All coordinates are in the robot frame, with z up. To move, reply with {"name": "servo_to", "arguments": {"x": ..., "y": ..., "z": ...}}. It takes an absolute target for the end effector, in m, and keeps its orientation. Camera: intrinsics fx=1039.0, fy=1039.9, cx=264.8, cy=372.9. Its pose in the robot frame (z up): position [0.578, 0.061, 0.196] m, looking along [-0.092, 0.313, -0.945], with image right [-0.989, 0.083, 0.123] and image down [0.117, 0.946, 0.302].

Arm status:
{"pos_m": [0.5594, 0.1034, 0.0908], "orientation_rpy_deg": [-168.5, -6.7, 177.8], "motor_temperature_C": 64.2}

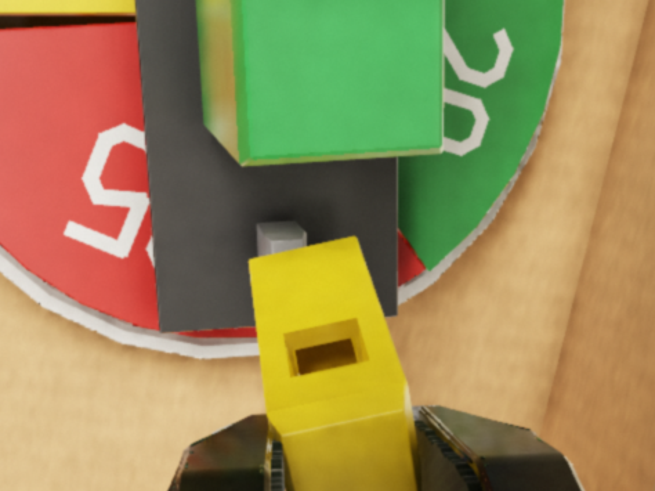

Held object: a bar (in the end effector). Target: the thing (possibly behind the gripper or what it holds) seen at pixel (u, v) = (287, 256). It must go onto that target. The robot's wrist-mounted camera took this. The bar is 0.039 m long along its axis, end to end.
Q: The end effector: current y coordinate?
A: 0.1034

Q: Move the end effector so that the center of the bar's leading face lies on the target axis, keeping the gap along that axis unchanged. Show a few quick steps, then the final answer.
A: Now at [0.5594, 0.1034, 0.0908]
Move by [-0.0003, -0.0004, 0.0000]
x: 0.5594 - 0.0003 = 0.5591
y: 0.1034 - 0.0004 = 0.1030
z: 0.0908 + 0.0000 = 0.0908
Final answer: {"name": "servo_to", "arguments": {"x": 0.5591, "y": 0.1030, "z": 0.0908}}

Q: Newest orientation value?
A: [-168.5, -6.7, 177.8]

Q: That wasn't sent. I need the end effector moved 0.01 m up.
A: {"name": "servo_to", "arguments": {"x": 0.5594, "y": 0.1034, "z": 0.1008}}
